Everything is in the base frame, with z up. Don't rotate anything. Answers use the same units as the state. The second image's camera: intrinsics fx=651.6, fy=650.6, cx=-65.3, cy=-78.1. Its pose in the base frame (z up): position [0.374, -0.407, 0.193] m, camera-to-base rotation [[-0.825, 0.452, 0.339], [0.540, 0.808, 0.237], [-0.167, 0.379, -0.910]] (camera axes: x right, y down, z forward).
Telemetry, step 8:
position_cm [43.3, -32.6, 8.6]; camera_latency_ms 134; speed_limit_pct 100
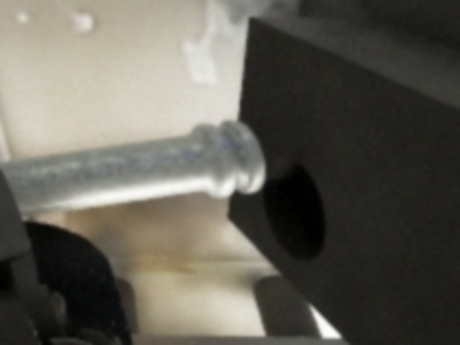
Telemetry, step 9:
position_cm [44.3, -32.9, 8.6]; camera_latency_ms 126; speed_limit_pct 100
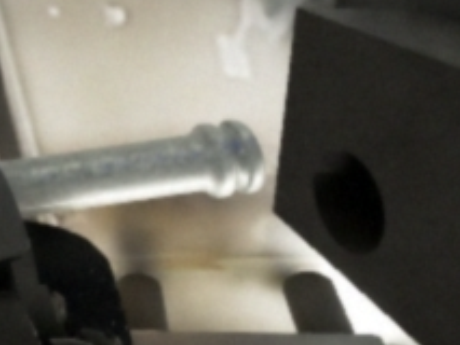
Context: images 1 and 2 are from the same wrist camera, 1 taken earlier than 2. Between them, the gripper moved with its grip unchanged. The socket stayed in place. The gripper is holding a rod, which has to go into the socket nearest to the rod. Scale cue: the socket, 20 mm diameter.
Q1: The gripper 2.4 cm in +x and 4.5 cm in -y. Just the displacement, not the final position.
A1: [2.4, -4.5, 0.0]
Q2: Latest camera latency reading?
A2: 126 ms
